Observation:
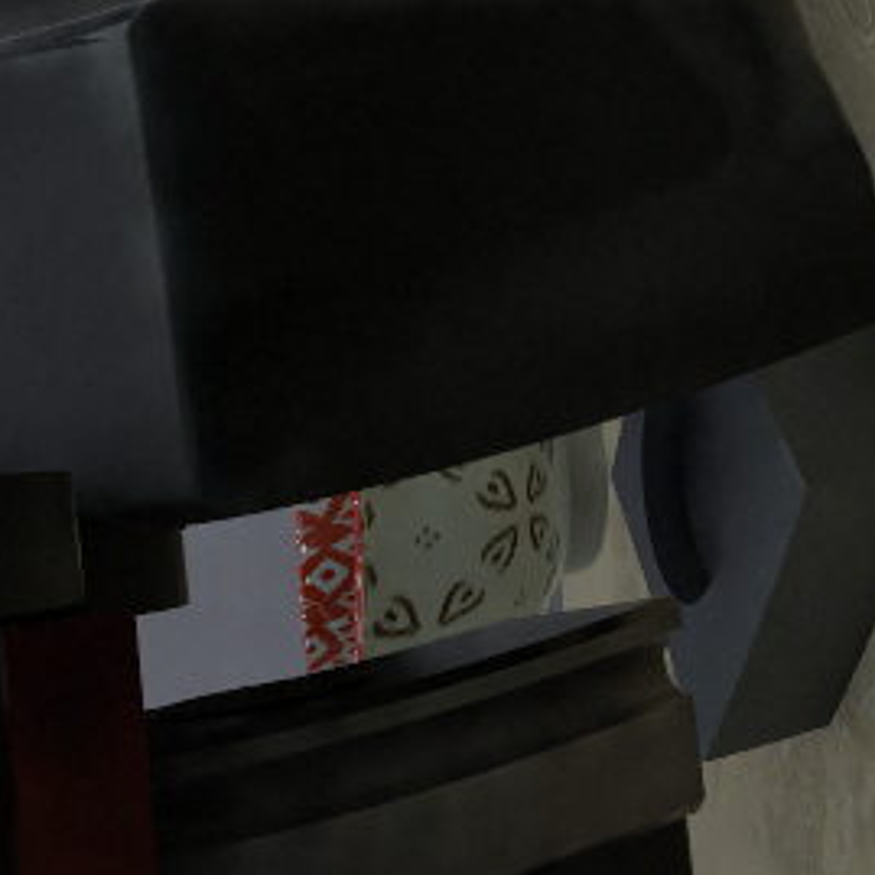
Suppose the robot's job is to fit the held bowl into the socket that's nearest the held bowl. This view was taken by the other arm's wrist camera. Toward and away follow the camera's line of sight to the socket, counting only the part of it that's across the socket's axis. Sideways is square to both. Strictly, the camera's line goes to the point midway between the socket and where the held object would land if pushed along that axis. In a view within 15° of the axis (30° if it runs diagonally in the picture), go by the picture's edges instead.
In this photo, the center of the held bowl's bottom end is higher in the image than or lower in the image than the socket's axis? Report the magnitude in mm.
Higher, 10.2 mm
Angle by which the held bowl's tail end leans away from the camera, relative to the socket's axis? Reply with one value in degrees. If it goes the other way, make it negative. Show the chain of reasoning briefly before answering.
If it were straight, the held bowl would be seen about 75° from end-on
It's seen about 76° from end-on
Its tail end leans 76 - 75 = 1° further from the camera, so its leading end points nearer to the camera
=> +1
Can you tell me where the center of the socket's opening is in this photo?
(678,486)
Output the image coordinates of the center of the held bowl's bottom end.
(581,467)
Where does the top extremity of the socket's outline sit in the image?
(665,368)
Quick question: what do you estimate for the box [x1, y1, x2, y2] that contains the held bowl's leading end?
[554, 365, 610, 569]
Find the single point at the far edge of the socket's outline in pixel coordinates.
(643,494)
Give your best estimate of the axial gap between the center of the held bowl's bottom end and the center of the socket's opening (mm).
30.8 mm
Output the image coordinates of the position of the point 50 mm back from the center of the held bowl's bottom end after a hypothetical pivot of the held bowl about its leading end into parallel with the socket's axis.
(361,510)
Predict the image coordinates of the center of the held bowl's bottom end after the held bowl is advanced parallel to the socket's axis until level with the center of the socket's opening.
(709,436)
